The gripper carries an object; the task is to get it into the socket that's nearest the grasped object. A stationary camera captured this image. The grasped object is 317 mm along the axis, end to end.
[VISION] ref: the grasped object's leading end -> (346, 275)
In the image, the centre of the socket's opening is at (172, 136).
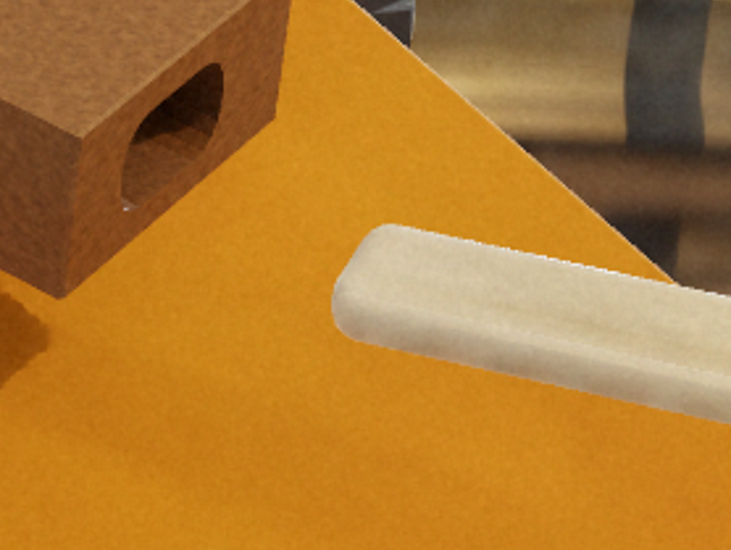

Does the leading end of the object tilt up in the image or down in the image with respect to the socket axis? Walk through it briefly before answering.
Leading end at (346, 275)
30 mm back along its center line: (612, 337)
If it were straight, that would be at (585, 395)
The difference has a component of 64.0 px up in the image
At about 9.5 px/mm, that's 64.0 / 9.5 = 6.7 mm
Its tail end leans asin(6.7 / 30) = 13° that way, so its leading end points down in the image
So: down
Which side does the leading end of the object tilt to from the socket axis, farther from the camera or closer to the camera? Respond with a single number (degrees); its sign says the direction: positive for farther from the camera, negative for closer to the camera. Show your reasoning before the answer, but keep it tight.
If it were straight, the object would be seen about 69° from end-on
It's seen about 74° from end-on
Its tail end leans 74 - 69 = 5° farther from the camera, so its leading end points closer to the camera
So: -5
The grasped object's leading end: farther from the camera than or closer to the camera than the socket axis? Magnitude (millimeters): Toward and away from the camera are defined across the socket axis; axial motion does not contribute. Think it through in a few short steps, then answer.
Leading end at (346, 275), socket at (172, 136)
Gap along the axis ≈ 27.5 mm
Pushed straight in, it lands at (135, 170)
Its miss has a component of 18.1 px closer to the camera
Scale that way ≈ 3.59 px/mm
Offset = 18.1 / 3.59 = 5.0 mm
So: 5.0 mm closer
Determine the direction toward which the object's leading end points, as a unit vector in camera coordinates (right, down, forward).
[-0.94, -0.21, 0.28]
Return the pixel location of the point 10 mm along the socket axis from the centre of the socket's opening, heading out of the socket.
(248, 174)
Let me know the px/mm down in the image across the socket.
9.1
